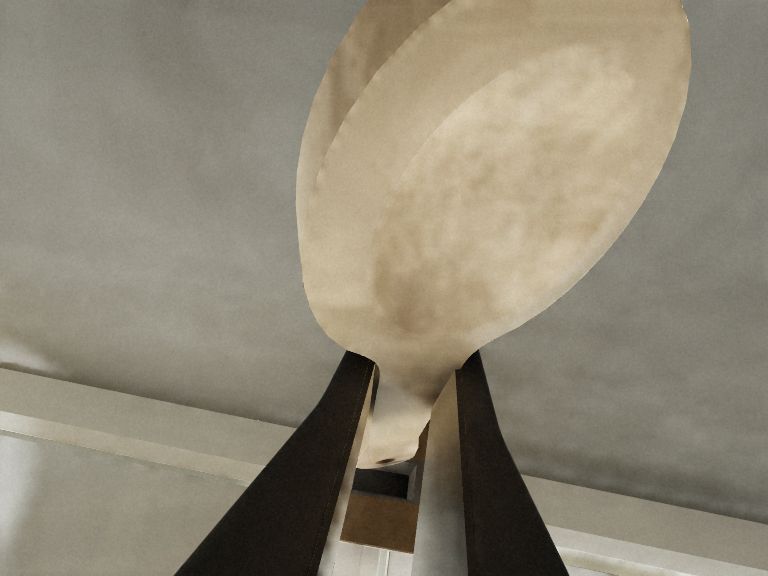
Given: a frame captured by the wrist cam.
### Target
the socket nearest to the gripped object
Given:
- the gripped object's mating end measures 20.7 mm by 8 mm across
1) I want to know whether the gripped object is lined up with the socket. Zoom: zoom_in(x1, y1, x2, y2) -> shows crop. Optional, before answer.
zoom_in(290, 390, 430, 530)
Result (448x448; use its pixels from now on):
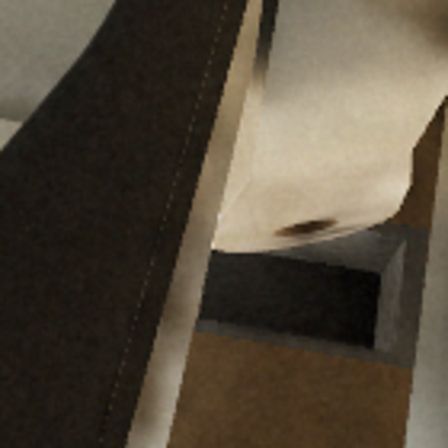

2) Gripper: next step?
Turn the gripped object 19 degrees clockwise, as seen from its tail end. Move the gripped object 4.0 mm down in the image. Then slide it straight in.
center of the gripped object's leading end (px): (293, 208)
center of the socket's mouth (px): (299, 275)
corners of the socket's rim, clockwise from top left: (209, 203), (406, 236), (395, 352), (188, 316)
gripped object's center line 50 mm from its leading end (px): (332, 87)
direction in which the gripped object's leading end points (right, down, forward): [-0.07, 0.56, 0.83]
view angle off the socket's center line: 9 degrees

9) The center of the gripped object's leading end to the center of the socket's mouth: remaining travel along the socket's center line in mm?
Can't tell exactly when looking along the axis: probably 17 to 36 mm. A look from the side would help.
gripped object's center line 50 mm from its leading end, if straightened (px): (321, 88)
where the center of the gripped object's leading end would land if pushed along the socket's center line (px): (285, 242)
